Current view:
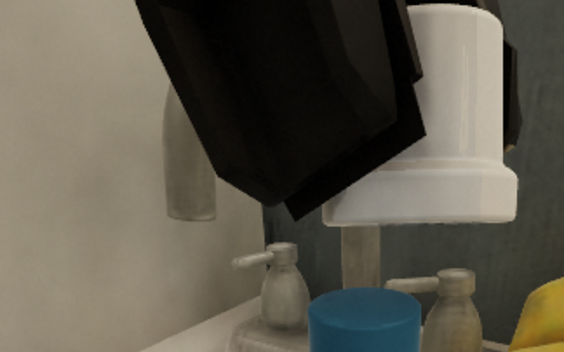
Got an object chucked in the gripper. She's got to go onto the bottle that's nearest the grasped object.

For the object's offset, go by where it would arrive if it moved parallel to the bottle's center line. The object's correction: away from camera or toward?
Toward the camera.
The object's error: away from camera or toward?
Away from the camera.
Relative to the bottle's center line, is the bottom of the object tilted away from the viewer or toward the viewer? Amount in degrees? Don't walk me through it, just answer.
14 deg toward
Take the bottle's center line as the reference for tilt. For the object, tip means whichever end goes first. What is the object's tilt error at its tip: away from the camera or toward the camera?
The tip is off by 14° toward the camera.
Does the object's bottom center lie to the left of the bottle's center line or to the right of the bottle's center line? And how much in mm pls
7 mm right
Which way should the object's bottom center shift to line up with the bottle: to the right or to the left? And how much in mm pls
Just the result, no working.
7 mm left
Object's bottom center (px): (416,223)
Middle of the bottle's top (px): (363,304)
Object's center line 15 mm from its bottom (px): (419,104)
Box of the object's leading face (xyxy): [322, 221, 515, 226]
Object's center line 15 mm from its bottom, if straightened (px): (421,102)
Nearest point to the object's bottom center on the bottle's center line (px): (363,236)
